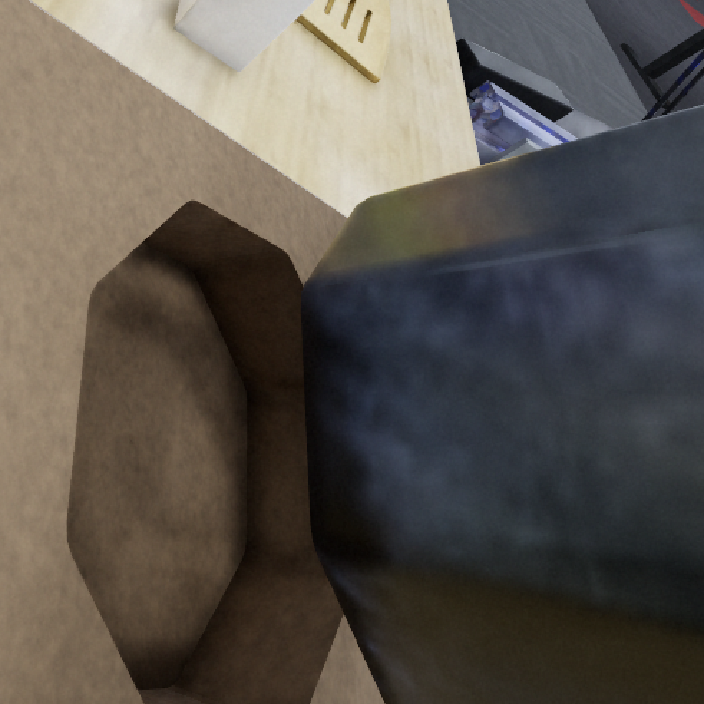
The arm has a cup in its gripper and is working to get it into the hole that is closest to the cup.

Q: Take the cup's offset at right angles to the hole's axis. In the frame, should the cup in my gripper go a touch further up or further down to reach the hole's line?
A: down

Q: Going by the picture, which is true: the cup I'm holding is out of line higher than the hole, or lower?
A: higher

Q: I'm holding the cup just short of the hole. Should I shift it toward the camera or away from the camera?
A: I should shift it toward the camera.

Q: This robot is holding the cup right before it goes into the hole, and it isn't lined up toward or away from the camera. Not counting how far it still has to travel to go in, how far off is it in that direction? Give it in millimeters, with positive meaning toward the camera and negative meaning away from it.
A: -4.7 mm

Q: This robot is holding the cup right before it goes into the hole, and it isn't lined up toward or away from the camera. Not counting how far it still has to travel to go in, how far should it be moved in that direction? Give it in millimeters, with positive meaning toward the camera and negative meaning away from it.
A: +4.7 mm
